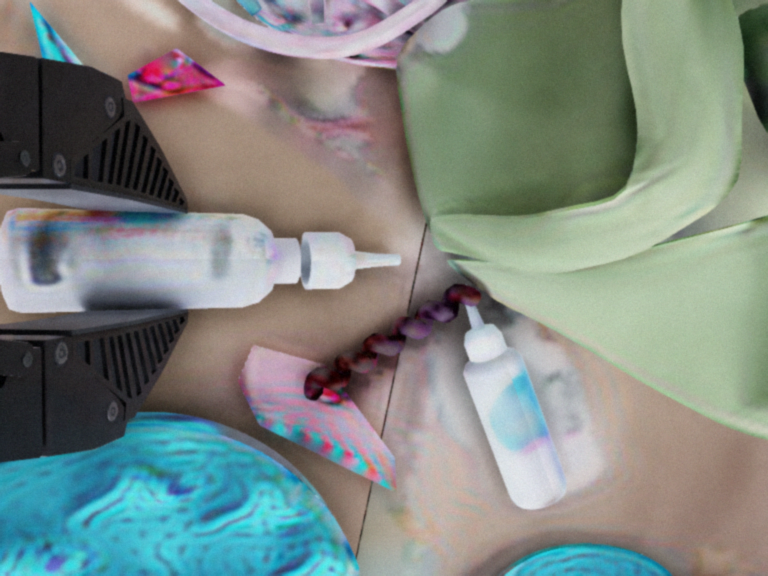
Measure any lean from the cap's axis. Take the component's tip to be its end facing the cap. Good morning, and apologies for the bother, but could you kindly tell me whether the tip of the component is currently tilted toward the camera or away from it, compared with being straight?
Away
